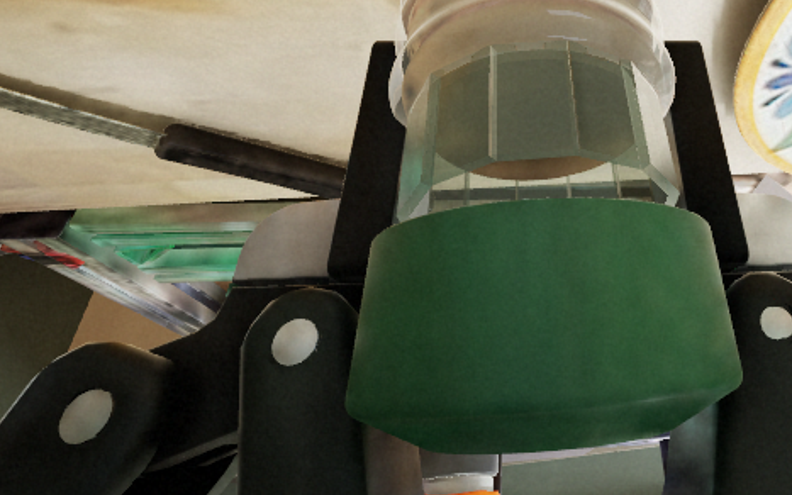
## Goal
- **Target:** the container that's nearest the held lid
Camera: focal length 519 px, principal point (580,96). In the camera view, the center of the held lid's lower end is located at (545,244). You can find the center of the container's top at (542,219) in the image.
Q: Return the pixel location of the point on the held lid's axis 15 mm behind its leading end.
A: (549,384)
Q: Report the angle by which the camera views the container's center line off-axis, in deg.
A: 67 deg
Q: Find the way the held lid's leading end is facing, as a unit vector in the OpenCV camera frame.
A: [-0.06, -0.88, 0.46]
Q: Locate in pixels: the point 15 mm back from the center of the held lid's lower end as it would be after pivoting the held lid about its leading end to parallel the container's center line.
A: (552,383)
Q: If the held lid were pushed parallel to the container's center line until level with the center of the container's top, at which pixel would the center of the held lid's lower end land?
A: (543,219)
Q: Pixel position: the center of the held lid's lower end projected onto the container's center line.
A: (543,244)
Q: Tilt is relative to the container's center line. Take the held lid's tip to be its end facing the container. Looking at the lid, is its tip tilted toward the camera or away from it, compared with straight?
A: toward
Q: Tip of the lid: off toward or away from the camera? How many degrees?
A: Toward, 8°
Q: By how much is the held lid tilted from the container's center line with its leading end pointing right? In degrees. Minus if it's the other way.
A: 1
